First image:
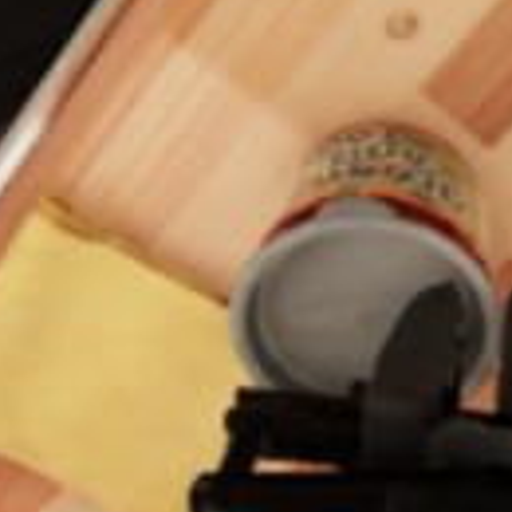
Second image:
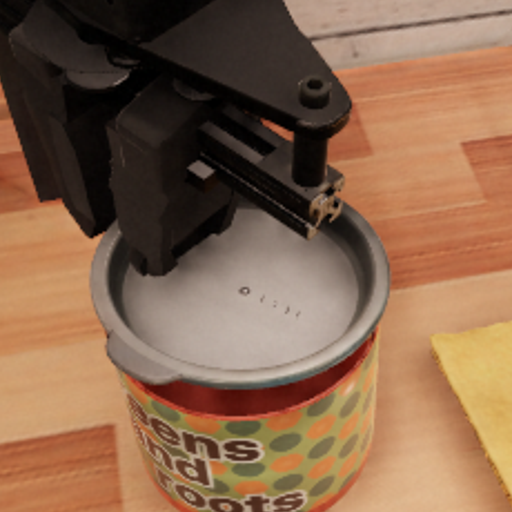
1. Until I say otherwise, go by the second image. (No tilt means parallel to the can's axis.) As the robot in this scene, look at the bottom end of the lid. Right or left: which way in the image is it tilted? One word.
left

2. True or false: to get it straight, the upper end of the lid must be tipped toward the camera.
True

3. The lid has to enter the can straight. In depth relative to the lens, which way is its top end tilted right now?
Away from the lens
